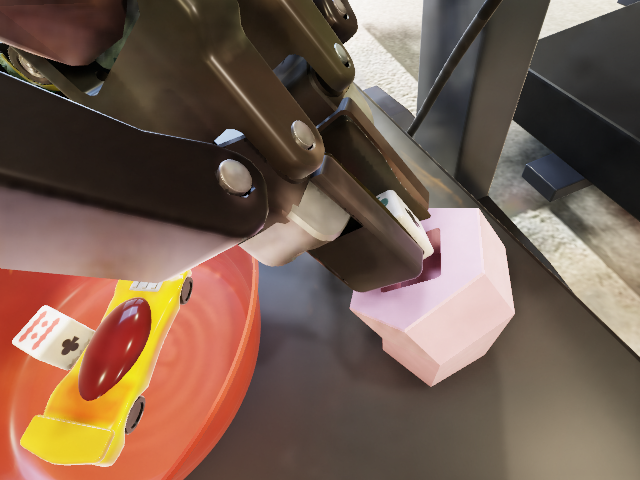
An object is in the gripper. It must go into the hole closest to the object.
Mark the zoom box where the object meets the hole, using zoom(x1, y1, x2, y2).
zoom(340, 190, 470, 320)
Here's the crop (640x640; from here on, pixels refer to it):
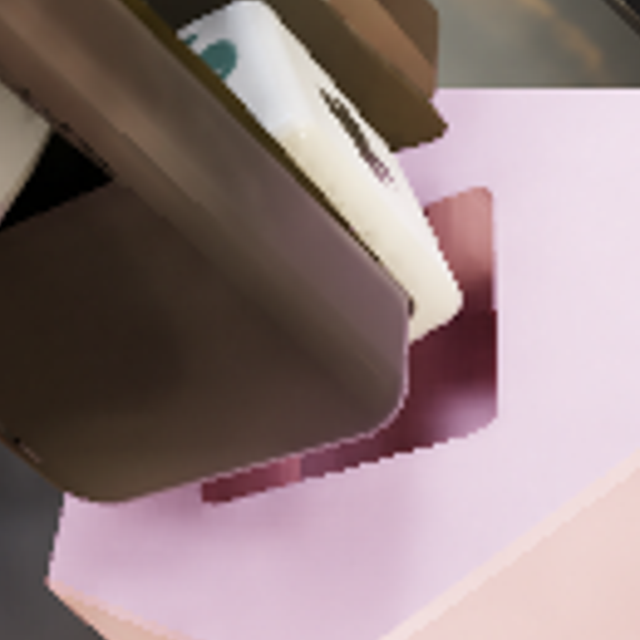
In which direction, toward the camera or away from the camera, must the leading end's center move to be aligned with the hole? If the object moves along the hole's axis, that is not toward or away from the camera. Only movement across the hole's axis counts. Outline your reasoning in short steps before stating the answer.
Leading end at (313, 305), hole at (346, 344)
Gap along the axis ≈ 2.0 mm
Pushed straight in, it lands at (331, 326)
Its miss has a component of 22.5 px away from the camera
Scale that way ≈ 10.92 px/mm
Offset = 22.5 / 10.92 = 2.1 mm
So: Toward
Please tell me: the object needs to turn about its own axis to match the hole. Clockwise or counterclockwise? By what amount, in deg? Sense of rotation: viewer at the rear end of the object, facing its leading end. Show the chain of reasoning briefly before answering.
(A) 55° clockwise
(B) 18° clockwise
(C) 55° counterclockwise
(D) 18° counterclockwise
Across its leading end, its midline runs from (195, 377) to (437, 228)
Matched to the hole, that would run from (195, 347) to (442, 258)
So it's rolled about 18° counterclockwise
So: B
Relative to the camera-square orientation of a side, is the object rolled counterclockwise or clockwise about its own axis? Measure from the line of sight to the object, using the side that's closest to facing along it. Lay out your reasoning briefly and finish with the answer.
Across its leading end, its midline runs from (195, 377) to (437, 228)
Square to the camera, that would run from (205, 399) to (423, 209)
So it's rolled about 16° clockwise
So: Clockwise
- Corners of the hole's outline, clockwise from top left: (226, 278), (500, 176), (497, 427), (190, 512)
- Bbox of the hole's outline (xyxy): [190, 176, 500, 512]
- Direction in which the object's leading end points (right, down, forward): [0.66, 0.62, 0.43]
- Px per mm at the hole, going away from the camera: 11.1
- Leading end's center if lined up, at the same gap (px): (327, 322)
